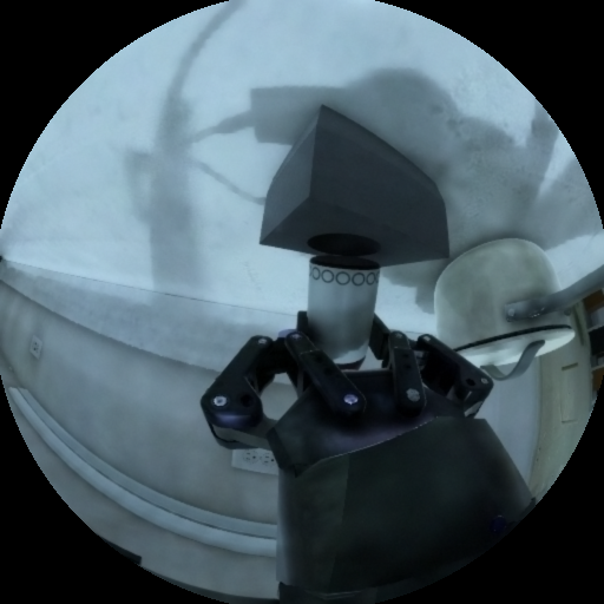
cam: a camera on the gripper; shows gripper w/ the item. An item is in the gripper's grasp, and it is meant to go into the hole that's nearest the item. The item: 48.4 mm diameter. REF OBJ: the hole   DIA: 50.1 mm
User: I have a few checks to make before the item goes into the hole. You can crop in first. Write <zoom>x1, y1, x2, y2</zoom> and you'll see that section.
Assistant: <zoom>200, 150, 450, 400</zoom>
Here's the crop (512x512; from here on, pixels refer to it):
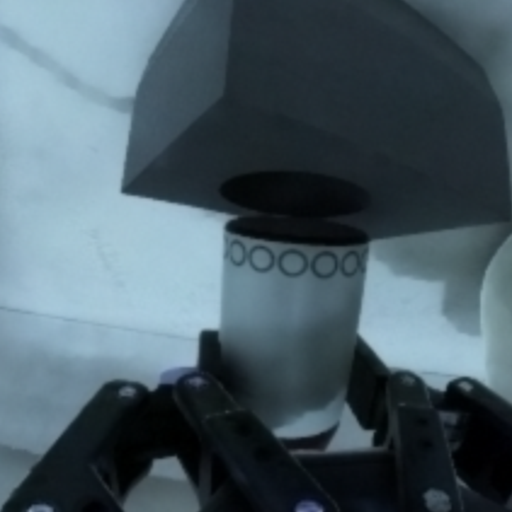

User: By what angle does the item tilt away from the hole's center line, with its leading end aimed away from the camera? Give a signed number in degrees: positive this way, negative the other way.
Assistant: -21

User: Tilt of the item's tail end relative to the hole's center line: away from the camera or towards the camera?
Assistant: away

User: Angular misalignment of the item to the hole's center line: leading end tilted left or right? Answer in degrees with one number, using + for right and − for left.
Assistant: 1

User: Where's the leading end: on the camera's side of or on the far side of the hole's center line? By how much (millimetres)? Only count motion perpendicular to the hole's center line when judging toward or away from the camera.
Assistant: Can't tell exactly from this view: somewhere between 4.0 mm to the camera's side and 8.0 mm to the far side. I'd look again from closer, or from another side.
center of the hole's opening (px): (295, 197)
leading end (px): (297, 225)
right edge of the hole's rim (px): (371, 204)
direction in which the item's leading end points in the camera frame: [0.03, -0.94, -0.34]
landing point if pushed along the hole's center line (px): (299, 200)
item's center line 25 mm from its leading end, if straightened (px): (292, 300)
